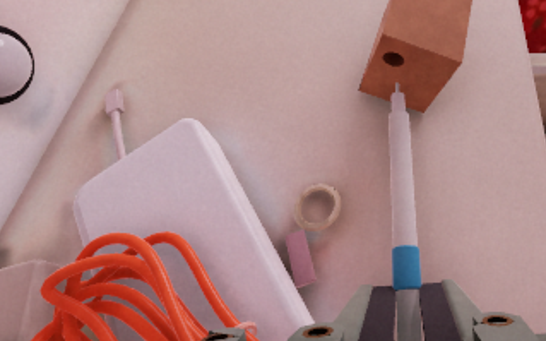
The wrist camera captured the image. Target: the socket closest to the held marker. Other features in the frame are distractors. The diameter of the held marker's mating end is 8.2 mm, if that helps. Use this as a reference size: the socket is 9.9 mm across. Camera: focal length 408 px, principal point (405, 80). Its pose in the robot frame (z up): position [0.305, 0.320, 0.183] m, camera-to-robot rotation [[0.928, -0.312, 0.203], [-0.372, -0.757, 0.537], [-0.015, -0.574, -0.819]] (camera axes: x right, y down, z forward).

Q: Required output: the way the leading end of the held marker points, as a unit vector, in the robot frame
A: [0.32, 0.95, 0.02]
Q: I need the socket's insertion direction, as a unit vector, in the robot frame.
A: [0.55, 0.83, 0.00]
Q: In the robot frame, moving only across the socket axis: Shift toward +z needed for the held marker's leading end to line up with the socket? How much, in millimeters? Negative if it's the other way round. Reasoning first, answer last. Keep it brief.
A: Move to the right ≈ -4.2 mm, along [0.82, -0.54, -0.19]
Move away from the viewer ≈ -2.8 mm, along [-0.16, 0.11, -0.98]
z: -4.2 × -0.19 + -2.8 × -0.98 = 3.5 mm
=> 3.5
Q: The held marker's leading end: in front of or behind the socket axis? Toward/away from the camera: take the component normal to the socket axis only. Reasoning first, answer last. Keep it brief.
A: Leading end at (397, 82), socket at (393, 59)
Gap along the axis ≈ 9.5 mm
Pushed straight in, it lands at (401, 65)
Its miss has a component of 3.7 px away from the viewer
Scale that way ≈ 1.35 px/mm
Offset = 3.7 / 1.35 = 2.7 mm
=> Behind
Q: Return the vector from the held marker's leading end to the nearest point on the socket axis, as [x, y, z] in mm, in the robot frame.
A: [-3.0, 2.0, 3.5]
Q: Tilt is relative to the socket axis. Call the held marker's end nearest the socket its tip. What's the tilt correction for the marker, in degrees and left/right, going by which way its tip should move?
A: 15° right
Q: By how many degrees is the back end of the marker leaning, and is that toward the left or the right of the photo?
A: 15°, toward the right.
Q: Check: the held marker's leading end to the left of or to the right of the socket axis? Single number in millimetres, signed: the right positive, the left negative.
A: 4.2
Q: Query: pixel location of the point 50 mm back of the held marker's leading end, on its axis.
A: (402, 198)
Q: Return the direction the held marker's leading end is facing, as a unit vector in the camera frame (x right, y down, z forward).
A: [-0.05, -0.83, 0.55]
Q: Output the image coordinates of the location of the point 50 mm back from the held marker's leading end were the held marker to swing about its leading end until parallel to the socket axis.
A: (367, 195)
